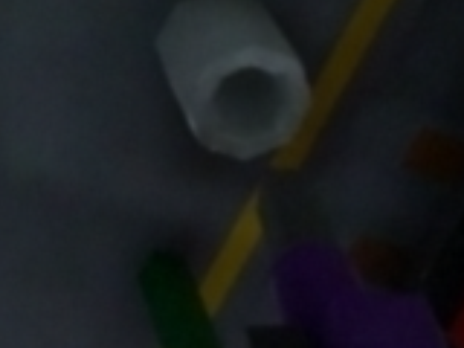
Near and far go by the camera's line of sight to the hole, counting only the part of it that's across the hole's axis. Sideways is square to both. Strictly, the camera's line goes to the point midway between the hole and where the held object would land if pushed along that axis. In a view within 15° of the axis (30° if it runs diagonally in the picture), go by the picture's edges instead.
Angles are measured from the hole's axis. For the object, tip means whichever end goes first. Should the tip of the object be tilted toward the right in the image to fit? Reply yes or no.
no

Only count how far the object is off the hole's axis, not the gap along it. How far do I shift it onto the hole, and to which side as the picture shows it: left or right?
2.1 mm to the right

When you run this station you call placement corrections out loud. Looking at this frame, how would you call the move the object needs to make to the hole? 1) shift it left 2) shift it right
2
